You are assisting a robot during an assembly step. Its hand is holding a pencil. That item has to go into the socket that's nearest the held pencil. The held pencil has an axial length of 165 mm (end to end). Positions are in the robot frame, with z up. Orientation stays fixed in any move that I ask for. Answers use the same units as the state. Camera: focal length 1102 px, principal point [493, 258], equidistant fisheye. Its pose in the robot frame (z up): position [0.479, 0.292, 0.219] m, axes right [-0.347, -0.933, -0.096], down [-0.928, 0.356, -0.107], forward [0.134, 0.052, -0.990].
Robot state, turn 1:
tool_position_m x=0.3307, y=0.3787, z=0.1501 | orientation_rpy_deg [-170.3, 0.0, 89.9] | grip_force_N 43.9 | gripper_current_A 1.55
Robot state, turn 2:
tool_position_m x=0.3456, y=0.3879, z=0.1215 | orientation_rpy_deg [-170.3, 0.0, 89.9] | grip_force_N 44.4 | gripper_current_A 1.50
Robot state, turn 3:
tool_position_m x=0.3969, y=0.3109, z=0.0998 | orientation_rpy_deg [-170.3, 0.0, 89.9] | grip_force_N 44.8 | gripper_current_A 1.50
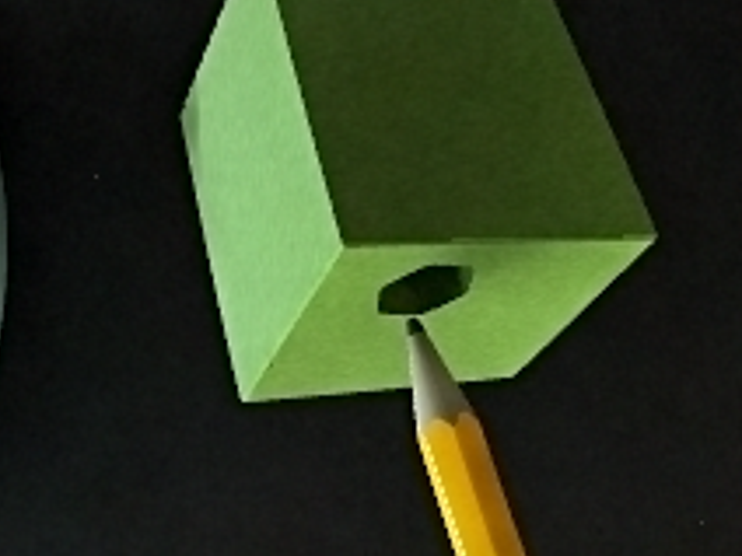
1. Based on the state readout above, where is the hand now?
x=0.3969, y=0.3109, z=0.0998
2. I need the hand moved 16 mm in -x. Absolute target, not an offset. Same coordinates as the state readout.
x=0.3809, y=0.3109, z=0.0998
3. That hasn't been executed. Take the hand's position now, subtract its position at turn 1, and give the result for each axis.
x=0.0662, y=-0.0678, z=-0.0503
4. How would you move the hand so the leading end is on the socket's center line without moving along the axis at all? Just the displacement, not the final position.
x=-0.0008, y=-0.0023, z=-0.0027
